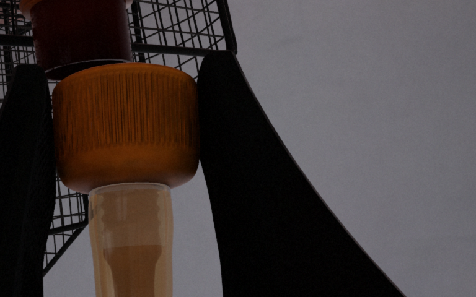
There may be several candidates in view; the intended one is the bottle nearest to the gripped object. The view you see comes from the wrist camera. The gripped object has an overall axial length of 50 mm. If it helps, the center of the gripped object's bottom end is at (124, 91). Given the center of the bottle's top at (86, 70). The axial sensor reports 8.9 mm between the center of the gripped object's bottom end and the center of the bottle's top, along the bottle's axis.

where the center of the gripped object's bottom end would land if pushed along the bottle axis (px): (119, 53)

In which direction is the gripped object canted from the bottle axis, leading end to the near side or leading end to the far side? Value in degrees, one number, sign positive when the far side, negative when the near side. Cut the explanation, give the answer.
13

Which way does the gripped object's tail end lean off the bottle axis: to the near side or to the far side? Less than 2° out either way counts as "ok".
near side
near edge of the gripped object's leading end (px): (125, 61)
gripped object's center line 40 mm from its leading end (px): (136, 287)

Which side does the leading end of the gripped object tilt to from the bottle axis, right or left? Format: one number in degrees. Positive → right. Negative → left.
5

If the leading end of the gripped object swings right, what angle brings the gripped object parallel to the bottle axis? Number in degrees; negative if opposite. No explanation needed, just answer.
-5
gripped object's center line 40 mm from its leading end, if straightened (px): (153, 280)

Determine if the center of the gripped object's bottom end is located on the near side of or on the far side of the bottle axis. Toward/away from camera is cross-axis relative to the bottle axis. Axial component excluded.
near side

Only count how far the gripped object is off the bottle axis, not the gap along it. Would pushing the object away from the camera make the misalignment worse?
No
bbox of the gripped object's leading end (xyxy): [52, 61, 196, 115]
